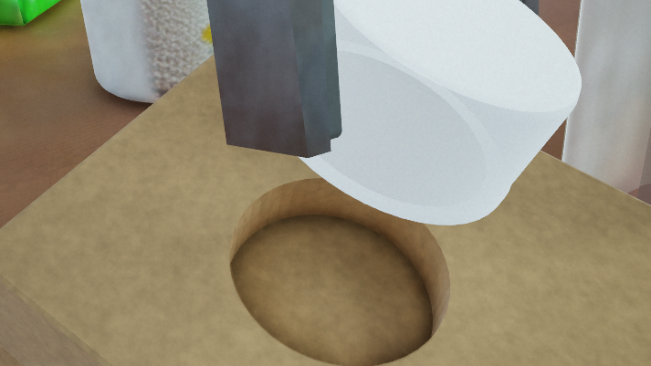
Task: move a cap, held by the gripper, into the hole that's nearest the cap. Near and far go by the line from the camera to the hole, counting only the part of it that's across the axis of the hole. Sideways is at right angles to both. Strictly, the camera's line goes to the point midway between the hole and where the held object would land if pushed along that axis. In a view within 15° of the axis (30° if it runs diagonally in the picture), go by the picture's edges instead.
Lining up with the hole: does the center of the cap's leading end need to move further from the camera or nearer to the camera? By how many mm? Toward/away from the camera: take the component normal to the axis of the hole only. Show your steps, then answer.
Leading end at (382, 120), hole at (338, 262)
Gap along the axis ≈ 38.1 mm
Pushed straight in, it lands at (338, 263)
Its miss has a component of 0.6 px nearer to the camera
Scale that way ≈ 4.37 px/mm
Offset = 0.6 / 4.37 = 0.1 mm
Answer: Further, 0.1 mm

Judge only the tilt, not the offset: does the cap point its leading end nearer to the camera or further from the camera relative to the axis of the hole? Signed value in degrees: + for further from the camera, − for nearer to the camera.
-11

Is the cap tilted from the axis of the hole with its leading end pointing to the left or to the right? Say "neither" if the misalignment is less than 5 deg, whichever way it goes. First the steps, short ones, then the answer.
Leading end at (382, 120)
20 mm back along its center line: (450, 14)
If it were straight, that would be at (415, 16)
The difference has a component of 33.4 px to the right
At about 7.68 px/mm, that's 33.4 / 7.68 = 4.3 mm
Its rear end leans asin(4.3 / 20) = 12° that way, so its leading end points to the left
Answer: Left

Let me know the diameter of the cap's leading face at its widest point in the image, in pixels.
275 px

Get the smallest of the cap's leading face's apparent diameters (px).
143 px

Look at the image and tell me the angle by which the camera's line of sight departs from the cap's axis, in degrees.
58 deg

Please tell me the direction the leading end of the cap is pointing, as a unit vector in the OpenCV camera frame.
[-0.31, 0.74, 0.60]

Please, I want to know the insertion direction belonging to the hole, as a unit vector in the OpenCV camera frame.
[-0.05, 0.71, 0.70]
